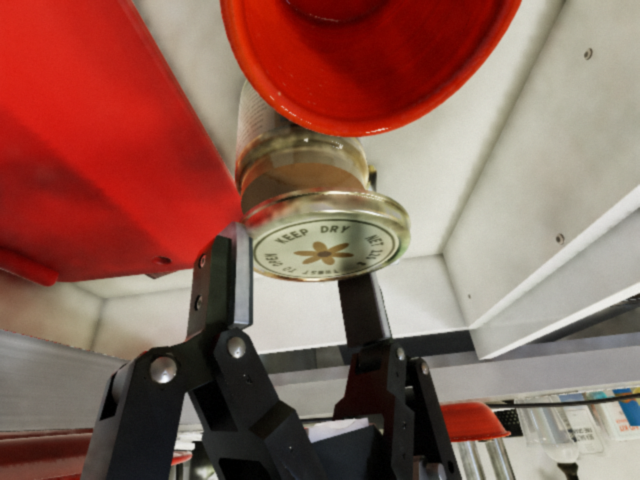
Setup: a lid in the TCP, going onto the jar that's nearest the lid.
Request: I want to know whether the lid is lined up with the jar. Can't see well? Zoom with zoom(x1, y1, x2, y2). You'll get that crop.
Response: zoom(130, 0, 490, 360)
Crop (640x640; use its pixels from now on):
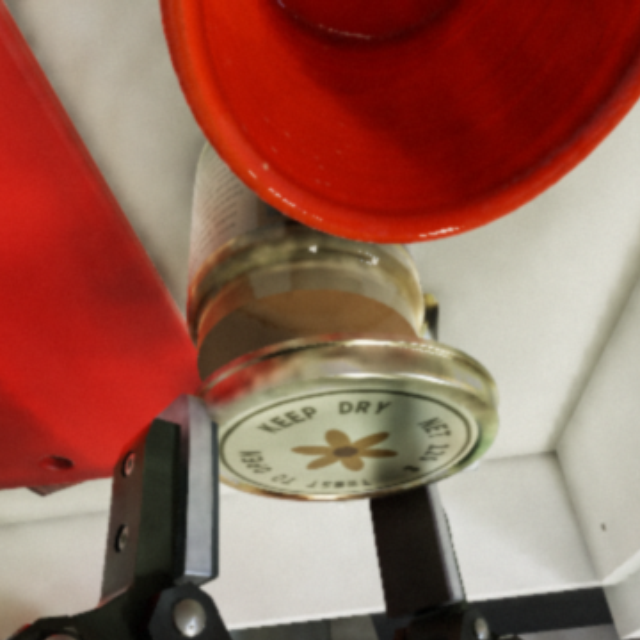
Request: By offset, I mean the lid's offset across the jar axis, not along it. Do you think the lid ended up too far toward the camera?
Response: Yes
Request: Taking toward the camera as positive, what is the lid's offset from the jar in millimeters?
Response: 19 mm
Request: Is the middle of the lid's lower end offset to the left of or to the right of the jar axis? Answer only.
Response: Right
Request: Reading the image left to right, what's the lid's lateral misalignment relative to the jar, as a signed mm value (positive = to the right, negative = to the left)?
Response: +7 mm
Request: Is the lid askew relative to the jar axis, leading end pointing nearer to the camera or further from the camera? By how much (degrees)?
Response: Nearer, 4.4 deg
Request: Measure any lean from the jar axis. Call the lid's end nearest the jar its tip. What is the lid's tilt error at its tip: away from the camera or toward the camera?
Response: The tip is off by 4.4° toward the camera.
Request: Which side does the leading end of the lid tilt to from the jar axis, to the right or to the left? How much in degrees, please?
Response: Right, 1.3 deg
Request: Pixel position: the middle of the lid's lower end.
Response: [343, 421]
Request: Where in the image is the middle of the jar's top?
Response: [310, 369]
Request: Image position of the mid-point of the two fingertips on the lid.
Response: [302, 433]
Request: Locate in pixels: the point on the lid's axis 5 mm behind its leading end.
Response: [344, 439]
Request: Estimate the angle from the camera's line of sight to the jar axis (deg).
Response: 53.4 deg
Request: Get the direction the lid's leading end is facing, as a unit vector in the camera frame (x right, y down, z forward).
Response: [-0.07, -0.90, 0.44]
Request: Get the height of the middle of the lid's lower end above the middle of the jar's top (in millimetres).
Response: 31 mm
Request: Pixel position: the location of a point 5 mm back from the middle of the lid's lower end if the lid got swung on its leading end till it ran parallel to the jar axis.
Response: [345, 439]
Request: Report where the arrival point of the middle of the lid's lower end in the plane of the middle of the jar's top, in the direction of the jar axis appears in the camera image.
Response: [332, 324]
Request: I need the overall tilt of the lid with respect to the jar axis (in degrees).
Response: 4.6 deg
